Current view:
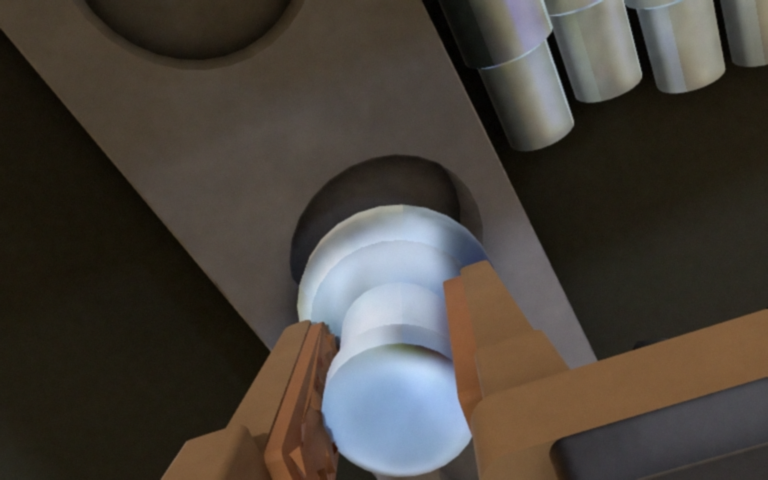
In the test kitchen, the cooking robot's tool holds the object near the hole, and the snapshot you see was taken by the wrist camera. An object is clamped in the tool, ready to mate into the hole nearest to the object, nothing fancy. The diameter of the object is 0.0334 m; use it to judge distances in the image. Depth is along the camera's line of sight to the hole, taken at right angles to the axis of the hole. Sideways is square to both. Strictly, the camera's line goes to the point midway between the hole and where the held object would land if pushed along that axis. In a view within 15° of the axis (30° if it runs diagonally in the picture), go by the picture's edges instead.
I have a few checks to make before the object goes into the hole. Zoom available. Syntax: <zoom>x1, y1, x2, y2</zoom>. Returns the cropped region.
<zoom>180, 50, 600, 470</zoom>
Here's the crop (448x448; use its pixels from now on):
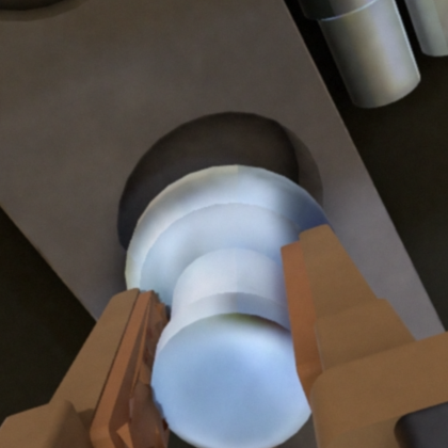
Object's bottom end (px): [233, 265]
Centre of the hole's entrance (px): [224, 216]
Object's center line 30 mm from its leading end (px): [234, 372]
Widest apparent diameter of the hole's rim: 215 px
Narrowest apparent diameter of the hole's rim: 187 px
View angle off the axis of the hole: 29.6 deg
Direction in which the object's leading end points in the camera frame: [0.02, -0.34, 0.94]
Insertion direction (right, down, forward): [-0.29, -0.38, 0.88]
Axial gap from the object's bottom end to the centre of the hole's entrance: 8.3 mm
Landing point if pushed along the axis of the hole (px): [218, 243]
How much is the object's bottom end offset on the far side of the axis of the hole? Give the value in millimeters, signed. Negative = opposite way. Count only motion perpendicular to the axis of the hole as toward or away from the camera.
+3.7
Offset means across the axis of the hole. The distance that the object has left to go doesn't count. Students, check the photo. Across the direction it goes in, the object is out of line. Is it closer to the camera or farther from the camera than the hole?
Farther
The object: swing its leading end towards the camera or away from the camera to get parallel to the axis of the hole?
Towards
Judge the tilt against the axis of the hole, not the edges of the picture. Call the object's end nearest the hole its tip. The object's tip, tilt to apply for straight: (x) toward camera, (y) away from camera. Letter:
x
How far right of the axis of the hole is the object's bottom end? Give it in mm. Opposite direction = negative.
-3.4
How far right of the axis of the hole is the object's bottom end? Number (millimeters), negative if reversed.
-3.4
